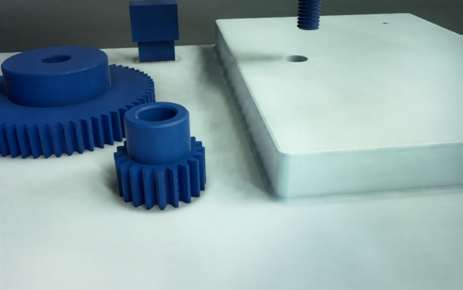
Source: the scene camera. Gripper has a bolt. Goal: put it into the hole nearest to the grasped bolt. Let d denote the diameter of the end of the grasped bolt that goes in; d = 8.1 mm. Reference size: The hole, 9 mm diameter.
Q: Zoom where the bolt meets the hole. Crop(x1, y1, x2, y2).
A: crop(240, 0, 340, 100)
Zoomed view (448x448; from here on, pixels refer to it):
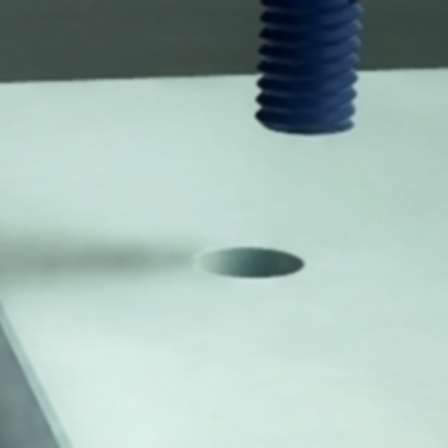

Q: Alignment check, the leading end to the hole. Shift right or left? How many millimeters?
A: Left, 3.9 mm
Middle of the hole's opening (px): [248, 261]
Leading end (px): [304, 123]
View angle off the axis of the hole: 74°
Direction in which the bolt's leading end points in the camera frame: [0.01, 0.89, 0.46]

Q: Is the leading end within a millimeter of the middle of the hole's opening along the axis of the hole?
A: No
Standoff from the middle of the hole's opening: 11.5 mm
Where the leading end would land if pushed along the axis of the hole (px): [295, 261]
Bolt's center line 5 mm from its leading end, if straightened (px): [308, 61]
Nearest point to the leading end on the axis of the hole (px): [256, 123]
